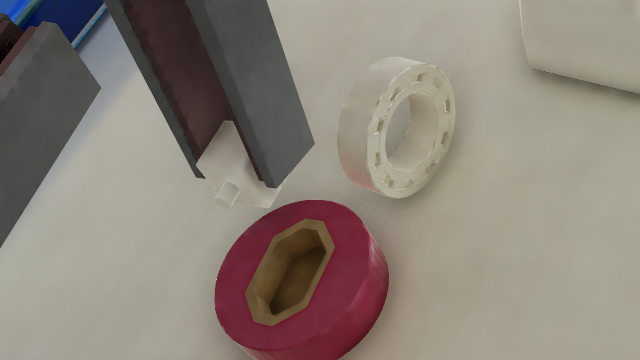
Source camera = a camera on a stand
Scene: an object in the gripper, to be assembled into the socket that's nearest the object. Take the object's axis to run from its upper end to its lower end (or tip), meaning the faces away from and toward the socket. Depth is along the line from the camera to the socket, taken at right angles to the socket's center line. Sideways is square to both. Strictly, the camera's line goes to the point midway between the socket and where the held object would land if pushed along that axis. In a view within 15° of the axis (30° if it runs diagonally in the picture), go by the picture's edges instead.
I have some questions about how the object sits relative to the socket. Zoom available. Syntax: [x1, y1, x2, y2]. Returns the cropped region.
[180, 100, 420, 340]
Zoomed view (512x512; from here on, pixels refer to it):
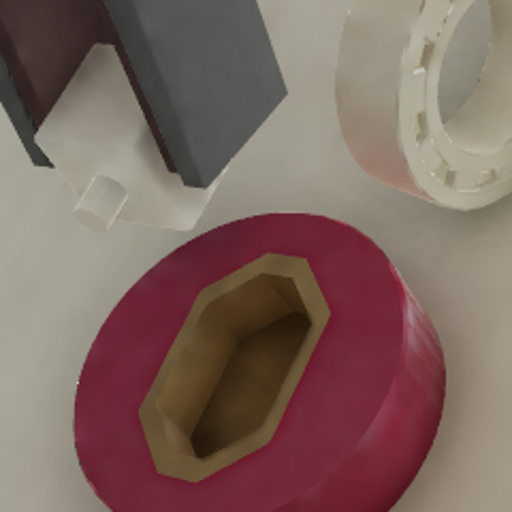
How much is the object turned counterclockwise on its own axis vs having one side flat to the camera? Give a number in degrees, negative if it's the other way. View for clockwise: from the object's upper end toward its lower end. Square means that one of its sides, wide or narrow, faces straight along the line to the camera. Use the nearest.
34
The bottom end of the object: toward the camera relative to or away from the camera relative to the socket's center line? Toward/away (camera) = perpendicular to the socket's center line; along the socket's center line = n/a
Away
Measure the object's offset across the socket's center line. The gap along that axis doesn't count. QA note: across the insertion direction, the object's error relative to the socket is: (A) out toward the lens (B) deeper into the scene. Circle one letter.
B
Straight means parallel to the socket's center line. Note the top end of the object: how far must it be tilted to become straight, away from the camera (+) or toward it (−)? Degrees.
-2°
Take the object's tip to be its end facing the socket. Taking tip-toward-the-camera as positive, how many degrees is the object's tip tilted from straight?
2 degrees
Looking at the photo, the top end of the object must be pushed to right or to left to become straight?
left
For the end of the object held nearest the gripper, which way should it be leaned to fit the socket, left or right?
left
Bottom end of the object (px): [171, 177]
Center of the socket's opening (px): [233, 363]
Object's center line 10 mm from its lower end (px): [136, 129]
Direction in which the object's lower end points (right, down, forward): [0.40, 0.62, 0.67]
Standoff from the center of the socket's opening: 26 mm
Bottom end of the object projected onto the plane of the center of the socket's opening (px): [255, 280]
